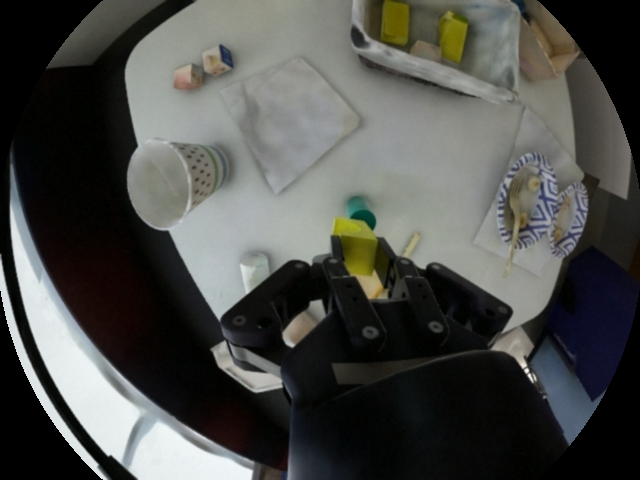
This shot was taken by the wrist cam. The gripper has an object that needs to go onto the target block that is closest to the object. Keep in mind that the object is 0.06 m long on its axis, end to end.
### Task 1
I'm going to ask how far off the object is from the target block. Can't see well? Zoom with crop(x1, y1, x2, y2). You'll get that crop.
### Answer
crop(270, 180, 380, 290)
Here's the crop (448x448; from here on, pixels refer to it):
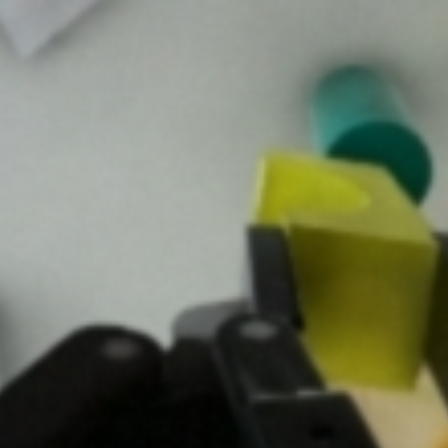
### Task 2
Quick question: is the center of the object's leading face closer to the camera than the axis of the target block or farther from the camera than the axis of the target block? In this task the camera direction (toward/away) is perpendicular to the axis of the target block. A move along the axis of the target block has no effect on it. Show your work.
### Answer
Leading end at [314, 215], target block at [377, 175]
Gap along the axis ≈ 10.7 mm
Pushed straight on, it lands at [311, 199]
Its miss has a component of 7.0 px farther from the camera
Scale that way ≈ 3.72 px/mm
Offset = 7.0 / 3.72 = 1.9 mm
=> Farther
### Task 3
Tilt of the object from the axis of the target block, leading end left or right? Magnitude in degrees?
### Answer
5° left
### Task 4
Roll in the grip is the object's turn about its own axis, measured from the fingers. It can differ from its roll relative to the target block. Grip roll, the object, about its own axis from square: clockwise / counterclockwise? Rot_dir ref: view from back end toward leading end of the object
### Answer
Clockwise
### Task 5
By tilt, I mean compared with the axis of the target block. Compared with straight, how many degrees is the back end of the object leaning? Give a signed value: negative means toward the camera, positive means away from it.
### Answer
-5°
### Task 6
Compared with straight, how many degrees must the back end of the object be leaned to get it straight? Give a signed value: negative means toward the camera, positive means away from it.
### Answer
+5°
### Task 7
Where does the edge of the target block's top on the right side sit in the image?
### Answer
[432, 162]
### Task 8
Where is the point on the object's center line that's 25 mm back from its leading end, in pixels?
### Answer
[328, 249]
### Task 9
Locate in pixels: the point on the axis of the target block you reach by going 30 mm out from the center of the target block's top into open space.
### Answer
[393, 223]
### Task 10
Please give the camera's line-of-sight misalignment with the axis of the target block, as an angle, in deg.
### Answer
22
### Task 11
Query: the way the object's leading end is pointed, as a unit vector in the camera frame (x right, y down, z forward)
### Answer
[-0.01, -0.32, 0.95]
